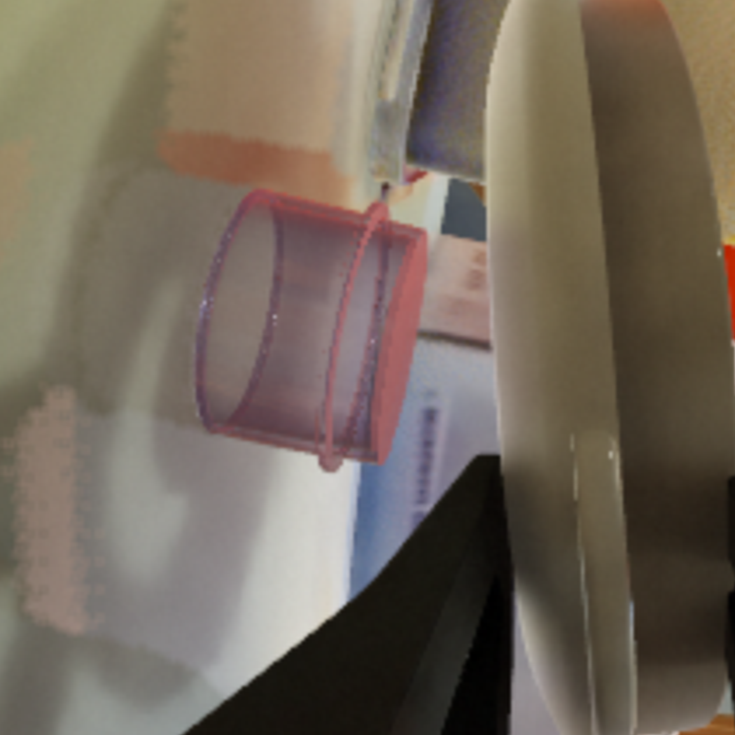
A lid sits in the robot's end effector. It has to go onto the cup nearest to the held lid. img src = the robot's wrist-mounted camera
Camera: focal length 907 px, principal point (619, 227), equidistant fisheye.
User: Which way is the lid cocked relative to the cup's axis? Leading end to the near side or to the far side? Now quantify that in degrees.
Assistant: 3° to the far side
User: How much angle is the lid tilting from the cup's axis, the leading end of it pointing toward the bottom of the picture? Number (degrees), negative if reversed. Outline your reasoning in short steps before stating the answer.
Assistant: Leading end at (509, 370)
20 mm back along its center line: (625, 362)
If it were straight, that would be at (623, 391)
The difference has a component of 28.5 px toward the top of the picture
At about 5.79 px/mm, that's 28.5 / 5.79 = 4.9 mm
Its tail end leans asin(4.9 / 20) = 14° that way, so its leading end points toward the bottom of the picture
Final answer: 14
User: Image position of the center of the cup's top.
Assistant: (404, 347)
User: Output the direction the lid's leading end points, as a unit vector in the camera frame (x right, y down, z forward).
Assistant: [-0.99, 0.06, -0.09]
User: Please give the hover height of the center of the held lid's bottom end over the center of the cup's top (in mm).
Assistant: 18.0
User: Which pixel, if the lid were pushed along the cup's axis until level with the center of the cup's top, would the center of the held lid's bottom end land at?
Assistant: (405, 350)
